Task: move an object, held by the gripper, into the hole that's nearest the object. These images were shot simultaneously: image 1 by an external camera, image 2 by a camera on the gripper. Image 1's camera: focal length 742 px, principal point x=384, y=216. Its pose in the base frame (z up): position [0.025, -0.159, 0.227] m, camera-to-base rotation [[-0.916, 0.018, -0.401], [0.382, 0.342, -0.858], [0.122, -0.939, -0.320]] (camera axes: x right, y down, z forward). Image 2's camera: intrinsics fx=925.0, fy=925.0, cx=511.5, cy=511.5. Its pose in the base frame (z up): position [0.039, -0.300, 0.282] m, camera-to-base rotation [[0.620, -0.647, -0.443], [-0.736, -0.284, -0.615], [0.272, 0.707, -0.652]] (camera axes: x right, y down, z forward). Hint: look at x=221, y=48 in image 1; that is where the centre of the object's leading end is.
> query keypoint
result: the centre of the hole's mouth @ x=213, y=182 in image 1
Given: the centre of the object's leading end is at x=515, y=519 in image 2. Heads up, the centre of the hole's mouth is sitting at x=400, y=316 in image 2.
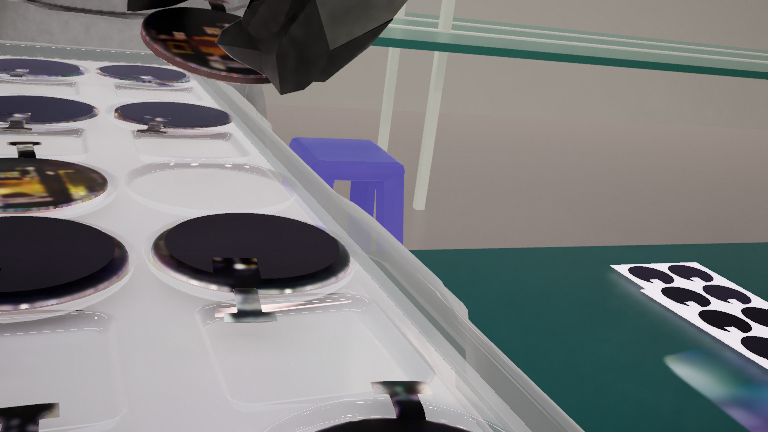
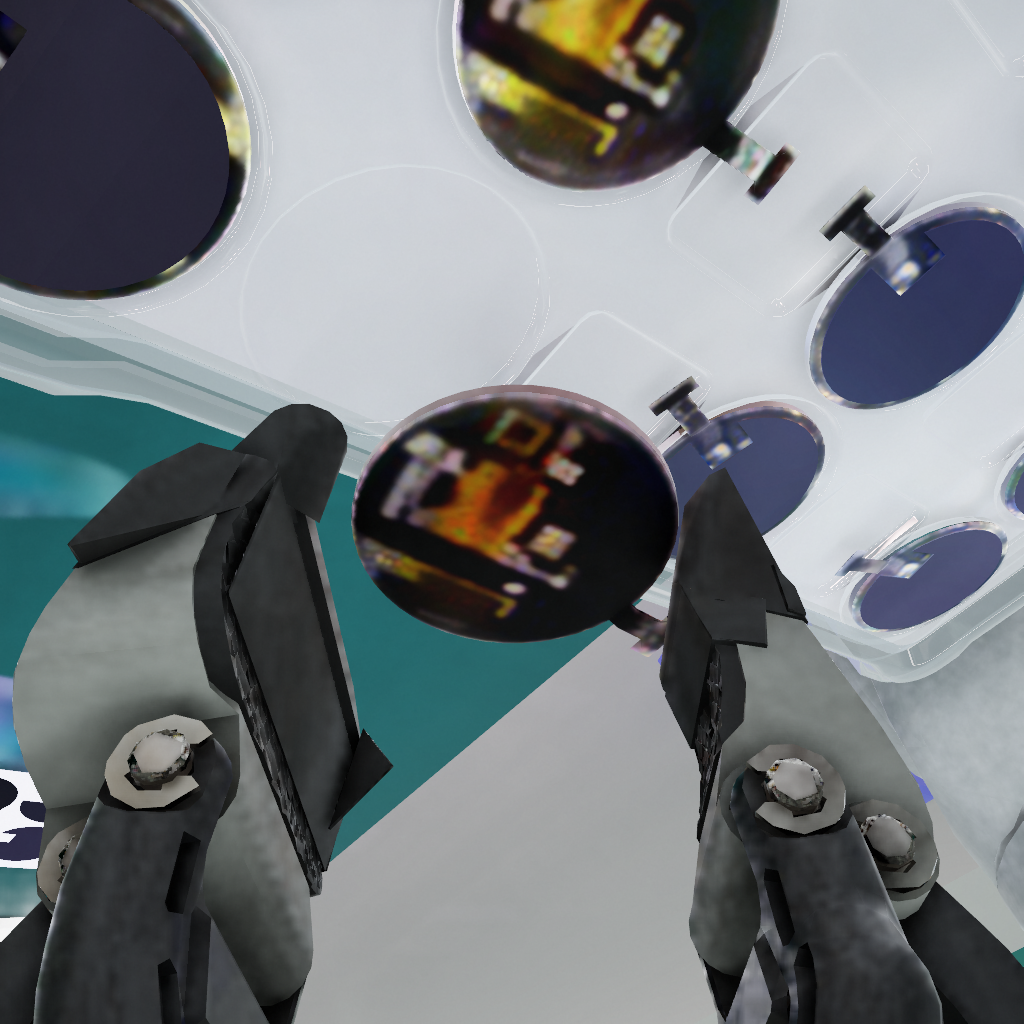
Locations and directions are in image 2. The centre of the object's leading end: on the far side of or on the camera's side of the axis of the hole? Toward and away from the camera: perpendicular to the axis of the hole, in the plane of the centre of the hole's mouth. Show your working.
Image 2: leading end at x=515, y=519, hole at x=400, y=316
Image 1: leading end at x=221, y=48, hole at x=213, y=182
Let g be the gap along the axis, d the offset away from image 2's camera, and s the offset to the right in image 2
s ≈ 5.7 mm
In image 2 it looks 31.6 mm out along the axis: 0.59 g + 0.81 d - 0.03 s = 31.6
In image 1 it looks 39.4 mm out along the axis: 0.95 g + 0.27 d + 0.13 s = 39.4
Solving: g = 37.3 mm, d = 12.1 mm
Final answer: far side
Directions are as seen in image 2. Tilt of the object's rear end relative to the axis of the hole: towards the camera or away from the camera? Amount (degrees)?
towards, 11°
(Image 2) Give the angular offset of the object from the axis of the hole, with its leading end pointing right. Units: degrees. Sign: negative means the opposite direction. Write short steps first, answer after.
Leading end at x=515, y=519
10 mm back along its center line: x=516, y=567
If it were straight, that would be at x=535, y=572
The difference has a component of 16.7 px left
At about 7.42 px/mm, that's 16.7 / 7.42 = 2.3 mm
Its rear end leans asin(2.3 / 10) = 13° that way, so its leading end points right
Final answer: 13
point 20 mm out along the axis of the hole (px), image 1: x=216, y=115
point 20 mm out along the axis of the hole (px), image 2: x=427, y=395
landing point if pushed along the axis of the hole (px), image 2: x=454, y=363
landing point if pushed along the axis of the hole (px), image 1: x=215, y=169
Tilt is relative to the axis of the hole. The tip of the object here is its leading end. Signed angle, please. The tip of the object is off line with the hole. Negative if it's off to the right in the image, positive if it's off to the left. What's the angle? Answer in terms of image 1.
7°
